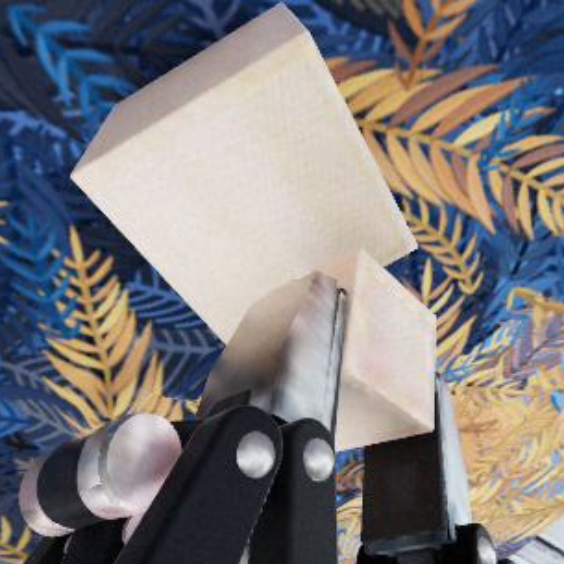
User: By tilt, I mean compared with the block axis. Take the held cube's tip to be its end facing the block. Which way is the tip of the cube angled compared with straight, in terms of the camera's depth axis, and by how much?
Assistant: Toward the camera, 16°
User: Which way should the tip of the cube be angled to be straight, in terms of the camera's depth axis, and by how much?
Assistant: Away from the camera, 16°
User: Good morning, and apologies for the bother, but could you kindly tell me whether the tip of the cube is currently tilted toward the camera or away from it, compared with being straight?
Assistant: Toward
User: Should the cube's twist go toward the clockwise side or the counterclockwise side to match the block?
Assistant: clockwise
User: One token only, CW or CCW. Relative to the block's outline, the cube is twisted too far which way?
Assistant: CCW
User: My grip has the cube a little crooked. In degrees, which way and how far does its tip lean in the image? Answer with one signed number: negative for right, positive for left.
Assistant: -21°
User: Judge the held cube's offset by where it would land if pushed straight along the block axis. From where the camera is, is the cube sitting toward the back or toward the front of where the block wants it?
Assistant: back
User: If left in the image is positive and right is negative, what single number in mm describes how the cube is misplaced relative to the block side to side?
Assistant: -15 mm
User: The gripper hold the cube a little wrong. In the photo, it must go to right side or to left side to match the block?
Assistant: Left side
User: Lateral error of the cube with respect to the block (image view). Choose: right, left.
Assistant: Right
